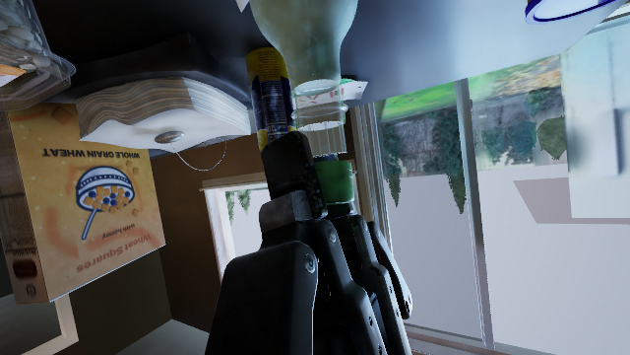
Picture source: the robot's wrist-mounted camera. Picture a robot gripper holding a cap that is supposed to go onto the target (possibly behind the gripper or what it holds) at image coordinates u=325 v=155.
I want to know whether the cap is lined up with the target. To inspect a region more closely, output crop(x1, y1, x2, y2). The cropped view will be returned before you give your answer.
crop(260, 120, 360, 220)
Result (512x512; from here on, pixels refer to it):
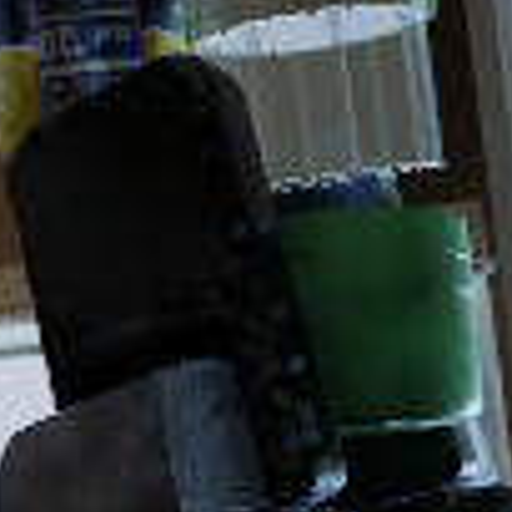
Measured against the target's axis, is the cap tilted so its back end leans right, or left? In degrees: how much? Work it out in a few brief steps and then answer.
Leading end at [323, 240]
10 mm back along its center line: [334, 349]
If it were straight, that would be at [338, 349]
The difference has a component of 3.8 px left
At about 11.02 px/mm, that's 3.8 / 11.02 = 0.3 mm
Its back end leans asin(0.3 / 10) = 2° that way, so its leading end points right
=> left, 2°
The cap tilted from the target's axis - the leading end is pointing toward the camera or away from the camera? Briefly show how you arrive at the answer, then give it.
If it were straight, the cap would be seen about 91° from end-on
It's seen about 79° from end-on
Its back end leans 91 - 79 = 12° toward the camera, so its leading end points away from the camera
=> away
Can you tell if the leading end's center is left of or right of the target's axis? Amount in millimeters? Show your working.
Leading end at [323, 240], target at [333, 179]
Gap along the axis ≈ 5.3 mm
Pushed straight on, it lands at [315, 181]
Its miss has a component of 18.5 px left
Scale that way ≈ 10.99 px/mm
Offset = 18.5 / 10.99 = 1.7 mm
=> left, 1.7 mm
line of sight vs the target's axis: 88°
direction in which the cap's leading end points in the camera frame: [-0.09, -0.98, 0.15]
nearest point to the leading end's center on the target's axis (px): [341, 237]
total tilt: 12°
